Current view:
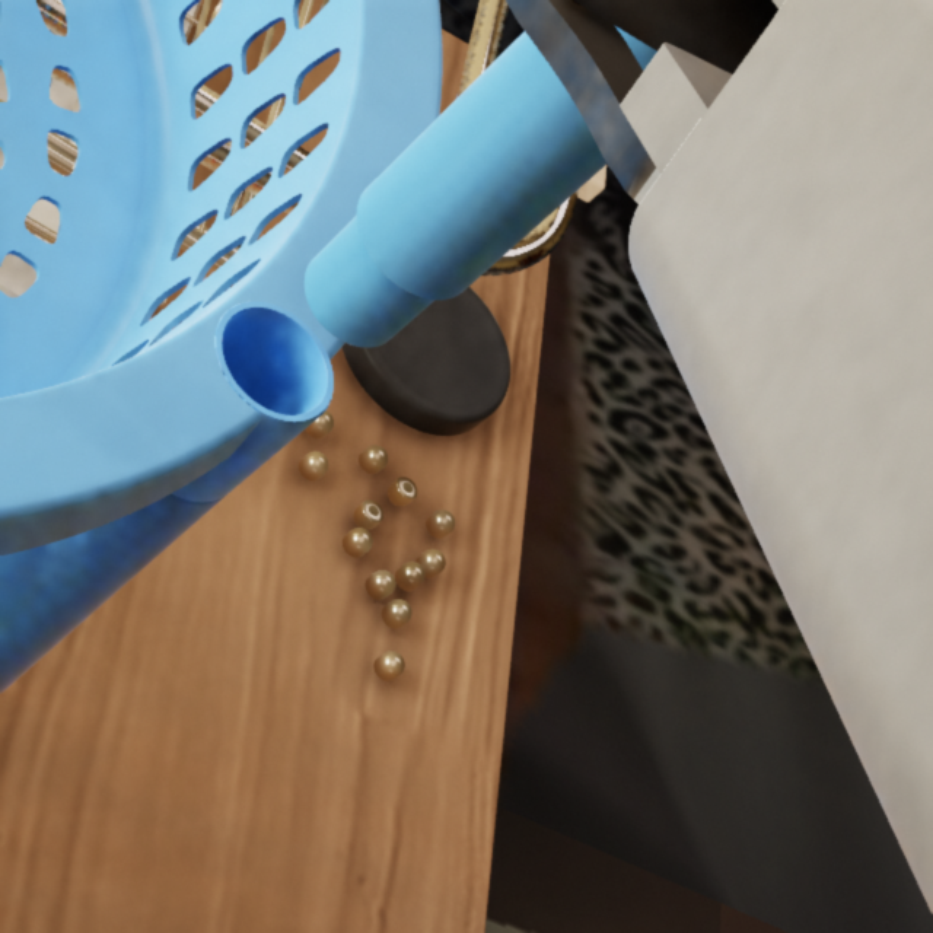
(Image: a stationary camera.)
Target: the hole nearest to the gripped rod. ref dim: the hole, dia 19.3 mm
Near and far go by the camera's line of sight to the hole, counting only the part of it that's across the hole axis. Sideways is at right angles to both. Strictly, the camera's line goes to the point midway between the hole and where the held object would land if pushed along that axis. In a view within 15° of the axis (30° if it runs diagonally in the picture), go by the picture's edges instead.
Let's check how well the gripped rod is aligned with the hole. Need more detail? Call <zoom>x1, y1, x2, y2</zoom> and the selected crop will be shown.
<zoom>20, 0, 560, 540</zoom>
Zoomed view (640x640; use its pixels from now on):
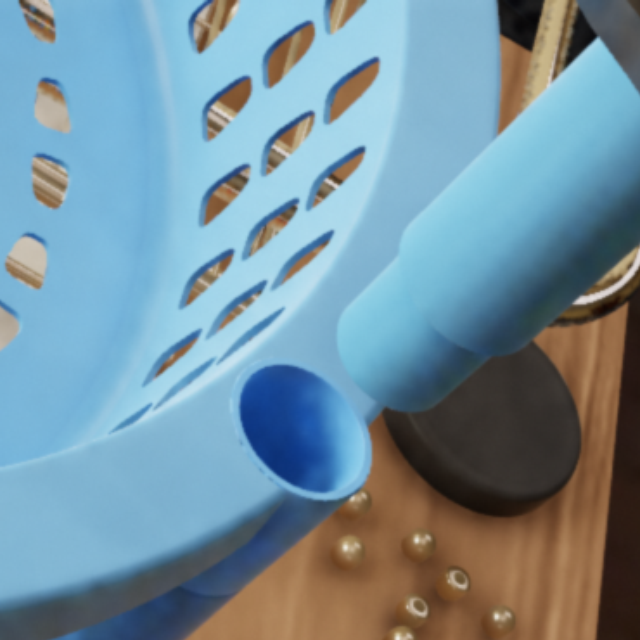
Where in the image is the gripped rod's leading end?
(390, 357)
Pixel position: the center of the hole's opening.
(302, 428)
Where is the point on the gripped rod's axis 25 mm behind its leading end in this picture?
(497, 256)
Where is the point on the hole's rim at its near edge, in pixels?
(265, 463)
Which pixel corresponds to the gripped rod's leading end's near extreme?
(357, 388)
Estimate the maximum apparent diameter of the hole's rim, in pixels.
144 px
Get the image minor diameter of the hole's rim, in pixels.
100 px
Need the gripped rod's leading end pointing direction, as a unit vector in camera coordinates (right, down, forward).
[-0.57, 0.46, 0.68]
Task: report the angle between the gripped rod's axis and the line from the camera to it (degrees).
47 degrees
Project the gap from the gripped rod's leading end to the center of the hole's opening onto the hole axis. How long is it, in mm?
22.3 mm
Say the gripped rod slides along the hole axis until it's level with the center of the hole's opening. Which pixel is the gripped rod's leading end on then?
(301, 440)
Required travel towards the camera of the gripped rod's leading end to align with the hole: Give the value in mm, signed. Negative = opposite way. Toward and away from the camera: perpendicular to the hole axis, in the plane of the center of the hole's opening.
-1.7
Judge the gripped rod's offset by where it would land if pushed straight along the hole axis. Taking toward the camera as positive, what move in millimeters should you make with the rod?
-1.7 mm
